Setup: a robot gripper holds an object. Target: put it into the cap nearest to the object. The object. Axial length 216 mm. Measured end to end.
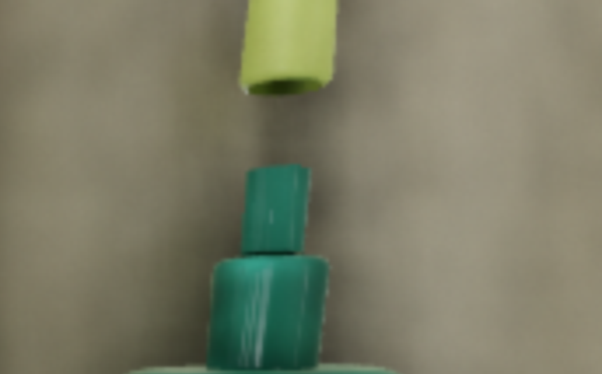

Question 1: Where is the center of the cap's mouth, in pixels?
(284, 87)

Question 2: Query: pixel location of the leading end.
(278, 170)

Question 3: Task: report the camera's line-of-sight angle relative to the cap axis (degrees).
80°

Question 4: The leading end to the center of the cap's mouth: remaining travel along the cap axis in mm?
9.8 mm

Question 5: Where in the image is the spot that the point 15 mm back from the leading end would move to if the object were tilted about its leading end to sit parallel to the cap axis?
(267, 292)

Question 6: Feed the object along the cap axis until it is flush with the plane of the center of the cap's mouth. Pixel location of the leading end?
(286, 84)

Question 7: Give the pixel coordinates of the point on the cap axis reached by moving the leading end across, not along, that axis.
(277, 172)
